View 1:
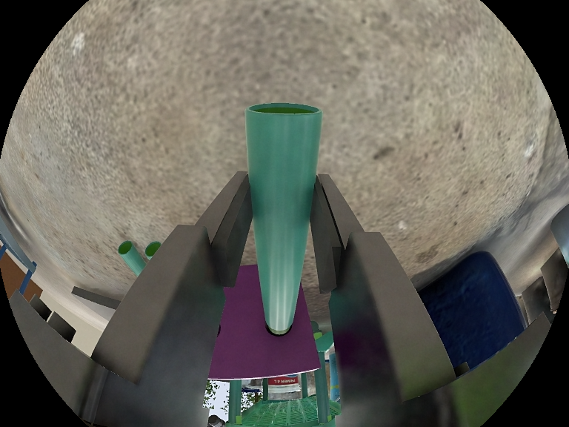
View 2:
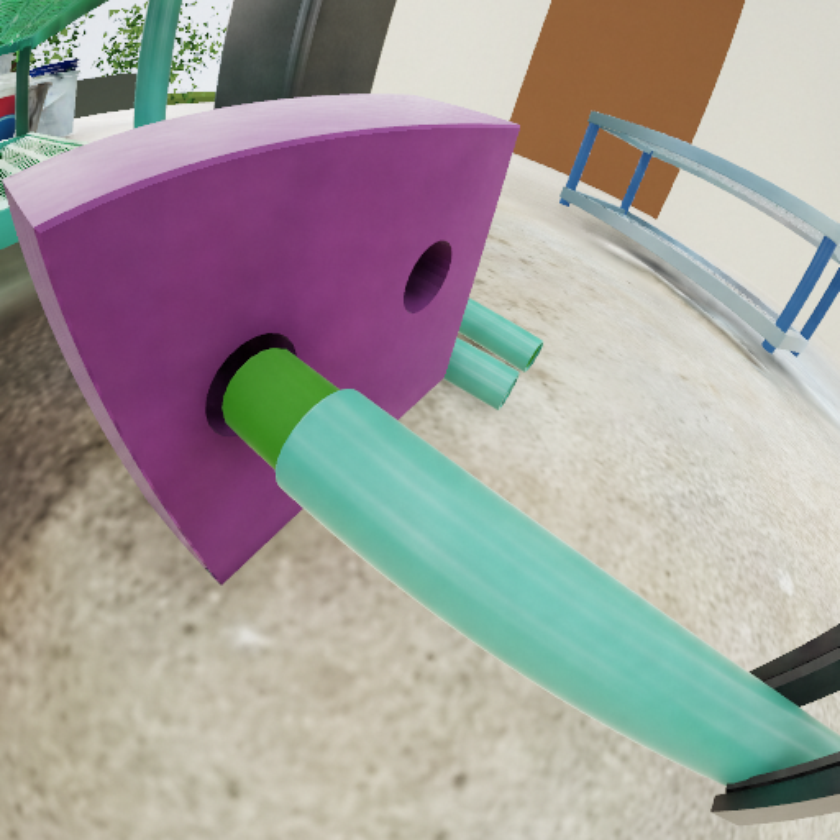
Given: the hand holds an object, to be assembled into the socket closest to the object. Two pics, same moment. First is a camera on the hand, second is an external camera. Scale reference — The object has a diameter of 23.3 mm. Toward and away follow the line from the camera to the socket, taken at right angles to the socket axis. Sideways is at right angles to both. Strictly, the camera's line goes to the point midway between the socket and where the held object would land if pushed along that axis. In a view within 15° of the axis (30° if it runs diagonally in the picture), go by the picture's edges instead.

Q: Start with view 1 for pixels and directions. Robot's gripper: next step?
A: Swing the object's back end 2.7° toward the camera, pivoting on its leading end. Move the object 1.7 mm away from the camera. Then guide it straight in.
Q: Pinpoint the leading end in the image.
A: (279, 324)
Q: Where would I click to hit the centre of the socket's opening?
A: (278, 323)
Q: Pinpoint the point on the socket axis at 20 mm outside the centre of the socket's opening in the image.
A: (278, 317)
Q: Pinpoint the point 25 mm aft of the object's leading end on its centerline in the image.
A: (279, 314)
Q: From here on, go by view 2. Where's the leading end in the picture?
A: (258, 388)
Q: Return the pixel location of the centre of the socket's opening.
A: (253, 386)
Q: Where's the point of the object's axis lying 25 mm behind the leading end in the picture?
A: (346, 461)
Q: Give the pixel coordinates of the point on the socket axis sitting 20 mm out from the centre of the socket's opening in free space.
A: (319, 439)
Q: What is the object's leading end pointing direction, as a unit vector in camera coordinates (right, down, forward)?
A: [-0.79, -0.57, 0.23]
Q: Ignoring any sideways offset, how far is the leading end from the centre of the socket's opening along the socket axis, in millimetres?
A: 2.5 mm
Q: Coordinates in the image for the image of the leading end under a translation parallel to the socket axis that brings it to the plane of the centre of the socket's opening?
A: (251, 382)
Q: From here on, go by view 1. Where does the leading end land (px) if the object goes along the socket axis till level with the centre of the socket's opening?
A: (279, 325)
